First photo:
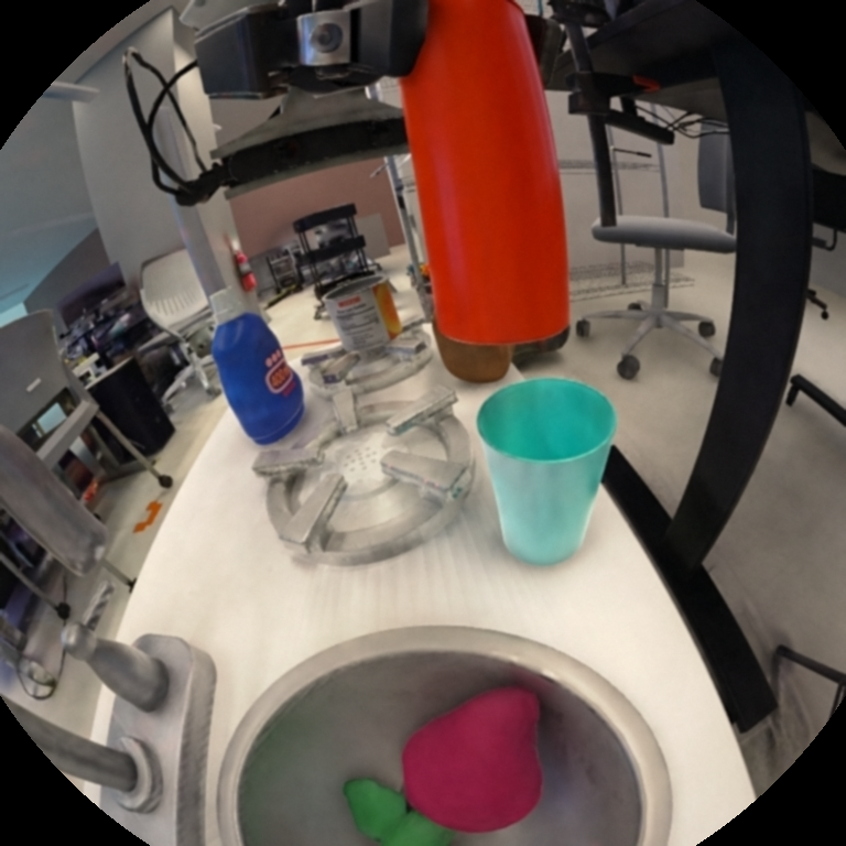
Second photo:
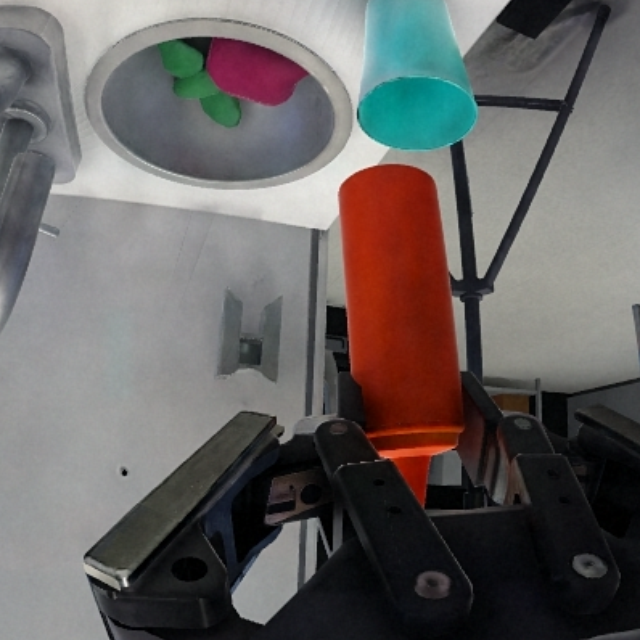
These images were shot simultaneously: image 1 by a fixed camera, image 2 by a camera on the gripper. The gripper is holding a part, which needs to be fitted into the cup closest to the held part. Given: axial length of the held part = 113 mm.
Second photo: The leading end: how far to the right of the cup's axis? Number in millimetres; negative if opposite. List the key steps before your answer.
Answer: Leading end at (387, 189), cup at (417, 116)
Gap along the axis ≈ 35.9 mm
Pushed straight in, it lands at (384, 114)
Its miss has a component of 33.1 px to the left
Scale that way ≈ 2.53 px/mm
Offset = 33.1 / 2.53 = 13.1 mm
So: -13.1
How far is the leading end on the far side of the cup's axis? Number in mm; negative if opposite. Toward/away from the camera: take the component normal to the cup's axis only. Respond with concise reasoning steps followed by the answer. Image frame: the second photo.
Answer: The second photo: leading end at (387, 189), cup at (417, 116)
The first photo: leading end at (503, 323), cup at (546, 413)
Let g be the gap along the axis, d the offset away from the second photo's camera, and s the offset to the right in the second photo
s ≈ -13.1 mm
In the second photo it looks 25.8 mm out along the axis: 0.77 g + 0.63 d + 0.03 s = 25.8
In the first photo it looks 24.4 mm out along the axis: 0.81 g - 0.37 d + 0.45 s = 24.4
Solving: g = 36.2 mm, d = -2.7 mm
So: -2.7
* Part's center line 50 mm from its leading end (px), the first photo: (480, 136)
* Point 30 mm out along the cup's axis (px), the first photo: (542, 329)
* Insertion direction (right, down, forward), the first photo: [0.22, 0.80, 0.56]
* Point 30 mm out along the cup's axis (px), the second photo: (422, 179)
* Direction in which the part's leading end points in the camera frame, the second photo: [-0.03, -0.96, 0.27]
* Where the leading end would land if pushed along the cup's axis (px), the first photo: (514, 428)
